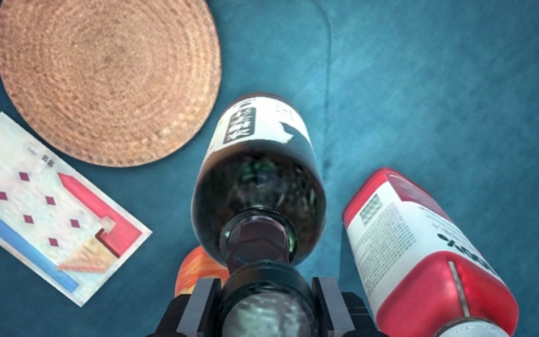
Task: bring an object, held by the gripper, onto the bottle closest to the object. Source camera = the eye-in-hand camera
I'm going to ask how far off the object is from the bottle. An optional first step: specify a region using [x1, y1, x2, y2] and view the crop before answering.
[150, 107, 380, 337]
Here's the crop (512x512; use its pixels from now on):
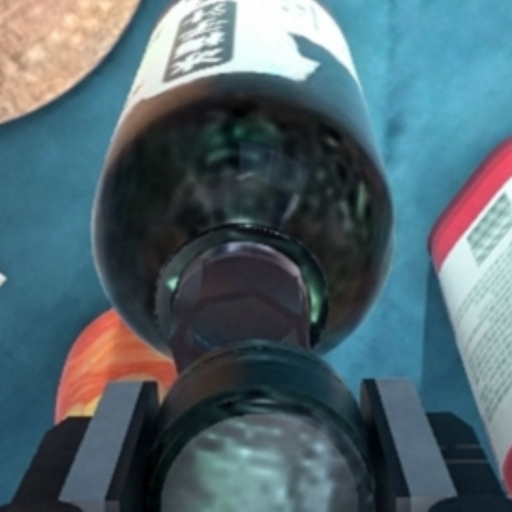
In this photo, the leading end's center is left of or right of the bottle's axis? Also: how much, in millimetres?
Right, 2.9 mm
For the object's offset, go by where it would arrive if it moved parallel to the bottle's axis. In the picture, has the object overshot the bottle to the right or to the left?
It has overshot to the right.
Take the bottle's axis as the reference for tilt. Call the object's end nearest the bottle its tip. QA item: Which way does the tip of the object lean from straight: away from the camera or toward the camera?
The tip leans 9° away from the camera.
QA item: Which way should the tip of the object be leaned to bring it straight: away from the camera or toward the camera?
The tip should be leaned 9° toward the camera.
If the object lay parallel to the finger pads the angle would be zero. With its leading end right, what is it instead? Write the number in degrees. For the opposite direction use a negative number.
-1
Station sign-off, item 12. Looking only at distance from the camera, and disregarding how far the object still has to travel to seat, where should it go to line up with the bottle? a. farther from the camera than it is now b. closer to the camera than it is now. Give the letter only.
a
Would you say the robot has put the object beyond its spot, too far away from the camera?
No
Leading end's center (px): (259, 439)
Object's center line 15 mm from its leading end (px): (260, 492)
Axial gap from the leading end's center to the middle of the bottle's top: 31.2 mm
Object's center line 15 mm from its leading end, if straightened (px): (259, 509)
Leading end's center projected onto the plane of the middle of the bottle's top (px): (258, 329)
